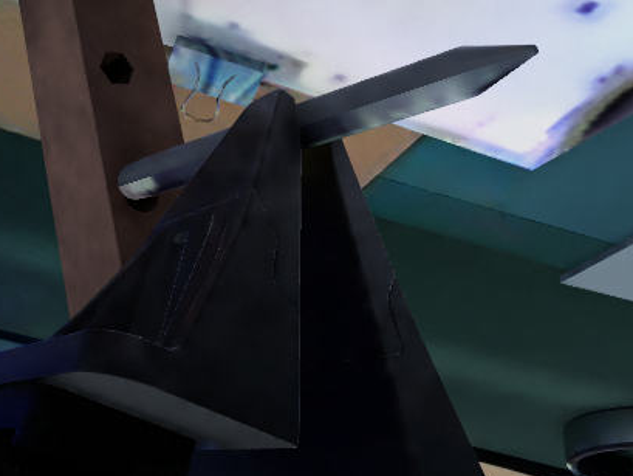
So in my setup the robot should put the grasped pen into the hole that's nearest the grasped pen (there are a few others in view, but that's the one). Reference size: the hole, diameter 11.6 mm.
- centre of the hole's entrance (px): x=141, y=192

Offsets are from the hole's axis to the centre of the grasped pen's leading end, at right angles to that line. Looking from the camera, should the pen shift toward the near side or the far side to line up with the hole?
Far side

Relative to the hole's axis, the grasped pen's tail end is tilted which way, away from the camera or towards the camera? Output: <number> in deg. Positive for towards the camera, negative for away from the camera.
6

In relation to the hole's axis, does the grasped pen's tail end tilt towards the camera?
yes
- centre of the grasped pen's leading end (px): x=131, y=182
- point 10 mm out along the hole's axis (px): x=162, y=181
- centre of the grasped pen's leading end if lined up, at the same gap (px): x=142, y=191

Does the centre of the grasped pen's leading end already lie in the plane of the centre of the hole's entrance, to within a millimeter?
yes
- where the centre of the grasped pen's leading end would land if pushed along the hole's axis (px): x=130, y=183

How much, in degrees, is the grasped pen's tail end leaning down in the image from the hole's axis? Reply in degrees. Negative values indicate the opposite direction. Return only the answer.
6

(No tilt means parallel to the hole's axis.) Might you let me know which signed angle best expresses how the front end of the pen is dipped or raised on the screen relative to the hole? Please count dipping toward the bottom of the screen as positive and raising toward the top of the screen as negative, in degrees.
-6°
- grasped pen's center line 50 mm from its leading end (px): x=244, y=145
